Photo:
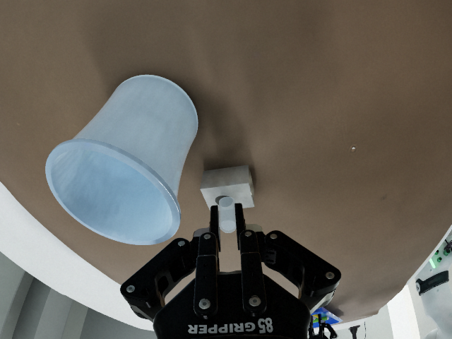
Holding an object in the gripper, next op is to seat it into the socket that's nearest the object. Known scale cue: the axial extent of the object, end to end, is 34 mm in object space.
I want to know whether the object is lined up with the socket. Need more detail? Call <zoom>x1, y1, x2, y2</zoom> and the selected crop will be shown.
<zoom>200, 170, 300, 270</zoom>
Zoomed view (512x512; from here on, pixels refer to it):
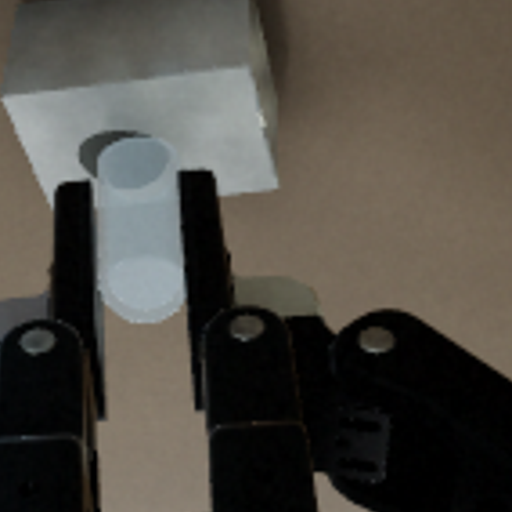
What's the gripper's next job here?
Swing the object's back end 4.1° left and 14.4° farther from the camera, pivoting on its leading end. Move the object 3.1 mm left and 1.1 mm farther from the camera. Then guide it straight in.
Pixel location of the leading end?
[139, 169]
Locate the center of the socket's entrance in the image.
[123, 159]
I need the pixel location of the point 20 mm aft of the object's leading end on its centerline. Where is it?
[142, 236]
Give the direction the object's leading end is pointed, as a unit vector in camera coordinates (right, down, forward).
[-0.02, -0.46, 0.89]
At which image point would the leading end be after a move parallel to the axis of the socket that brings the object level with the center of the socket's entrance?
[140, 157]
